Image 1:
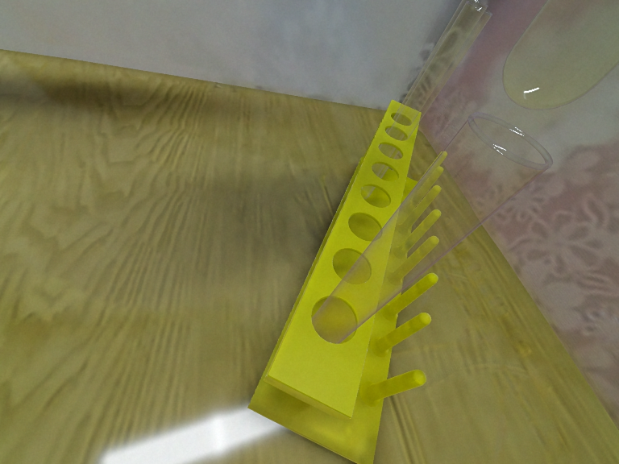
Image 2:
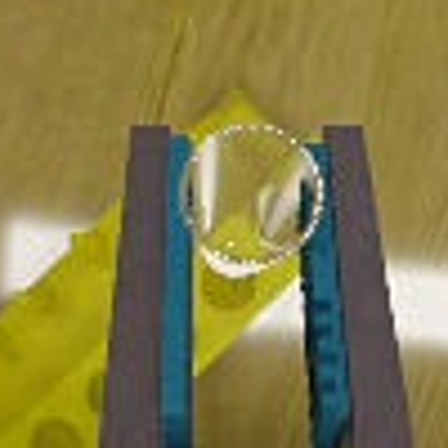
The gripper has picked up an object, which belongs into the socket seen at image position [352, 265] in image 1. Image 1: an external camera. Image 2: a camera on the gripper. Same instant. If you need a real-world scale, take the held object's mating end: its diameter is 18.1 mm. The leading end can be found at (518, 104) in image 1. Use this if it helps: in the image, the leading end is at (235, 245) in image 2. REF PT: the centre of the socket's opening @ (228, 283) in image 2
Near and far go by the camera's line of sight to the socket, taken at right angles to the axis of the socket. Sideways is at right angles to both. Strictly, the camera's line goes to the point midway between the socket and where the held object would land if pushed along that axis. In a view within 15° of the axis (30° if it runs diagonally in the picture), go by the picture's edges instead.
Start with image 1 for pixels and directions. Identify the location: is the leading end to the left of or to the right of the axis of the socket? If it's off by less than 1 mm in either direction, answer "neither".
Right
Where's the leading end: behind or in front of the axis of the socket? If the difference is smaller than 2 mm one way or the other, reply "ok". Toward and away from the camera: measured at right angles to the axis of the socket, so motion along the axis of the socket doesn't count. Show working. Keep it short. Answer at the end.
Leading end at (518, 104), socket at (352, 265)
Gap along the axis ≈ 96.5 mm
Pushed straight in, it lands at (361, 284)
Its miss has a component of 9.0 px toward the viewer
Scale that way ≈ 1.52 px/mm
Offset = 9.0 / 1.52 = 5.9 mm
Answer: In front
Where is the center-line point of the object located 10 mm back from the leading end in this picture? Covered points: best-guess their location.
(557, 59)
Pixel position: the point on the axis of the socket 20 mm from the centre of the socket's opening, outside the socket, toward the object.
(367, 244)
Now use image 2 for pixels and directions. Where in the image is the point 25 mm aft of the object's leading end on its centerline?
(236, 242)
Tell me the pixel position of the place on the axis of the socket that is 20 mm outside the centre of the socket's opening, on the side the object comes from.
(229, 283)
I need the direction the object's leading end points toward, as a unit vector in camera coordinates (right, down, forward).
[-0.09, 0.19, 0.98]
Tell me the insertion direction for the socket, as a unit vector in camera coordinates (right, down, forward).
[-0.09, 0.18, 0.98]
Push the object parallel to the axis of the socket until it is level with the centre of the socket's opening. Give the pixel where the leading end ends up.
(230, 254)
